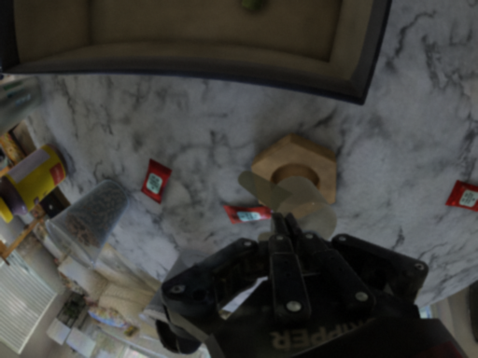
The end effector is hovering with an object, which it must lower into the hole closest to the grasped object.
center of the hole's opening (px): (294, 185)
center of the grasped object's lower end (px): (293, 196)
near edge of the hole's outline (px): (297, 163)
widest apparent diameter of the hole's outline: 51 px
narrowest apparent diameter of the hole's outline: 41 px
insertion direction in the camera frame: [0.26, -0.57, 0.78]
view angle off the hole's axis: 36°
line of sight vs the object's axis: 34°
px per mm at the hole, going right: 1.0
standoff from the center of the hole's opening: 18 mm
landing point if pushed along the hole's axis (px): (294, 185)

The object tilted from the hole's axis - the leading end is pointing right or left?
left

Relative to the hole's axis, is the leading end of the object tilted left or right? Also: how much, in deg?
left, 18°

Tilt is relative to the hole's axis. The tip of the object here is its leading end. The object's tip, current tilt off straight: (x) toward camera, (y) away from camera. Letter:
y

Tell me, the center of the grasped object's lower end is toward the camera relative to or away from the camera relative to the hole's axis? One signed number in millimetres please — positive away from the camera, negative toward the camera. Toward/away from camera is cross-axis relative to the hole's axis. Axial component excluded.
0
